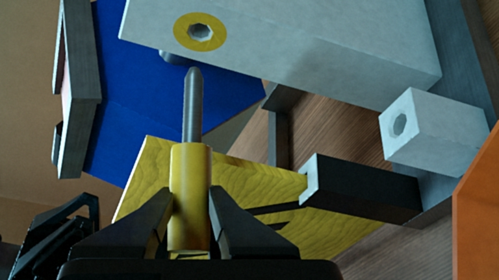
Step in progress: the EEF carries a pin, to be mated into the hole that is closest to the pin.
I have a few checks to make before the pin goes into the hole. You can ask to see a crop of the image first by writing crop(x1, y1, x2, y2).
crop(100, 0, 280, 180)
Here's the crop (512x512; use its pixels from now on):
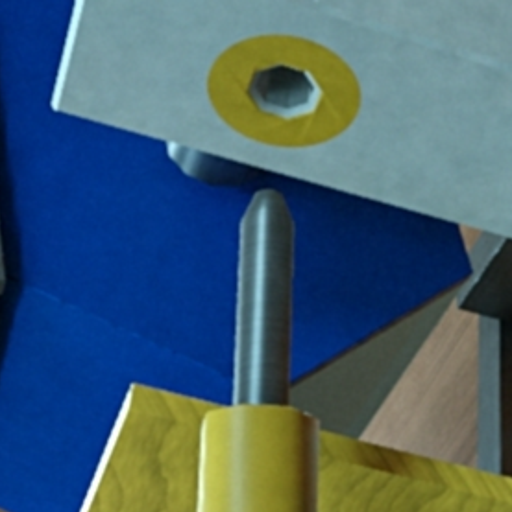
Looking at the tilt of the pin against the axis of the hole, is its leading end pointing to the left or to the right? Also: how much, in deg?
Left, 4°
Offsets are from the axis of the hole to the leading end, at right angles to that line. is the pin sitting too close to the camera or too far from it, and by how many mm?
too close to the camera, 8 mm
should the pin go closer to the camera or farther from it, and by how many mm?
farther from the camera, 8 mm
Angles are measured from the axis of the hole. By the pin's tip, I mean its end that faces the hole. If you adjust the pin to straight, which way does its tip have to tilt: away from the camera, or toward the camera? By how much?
Away from the camera, 15 degrees
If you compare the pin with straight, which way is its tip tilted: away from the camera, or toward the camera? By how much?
Toward the camera, 15 degrees
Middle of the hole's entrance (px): (284,93)
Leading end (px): (269,194)
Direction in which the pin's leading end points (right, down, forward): [0.00, -0.95, 0.31]
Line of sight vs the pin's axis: 64°
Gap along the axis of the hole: 30 mm
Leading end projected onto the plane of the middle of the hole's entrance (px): (284,58)
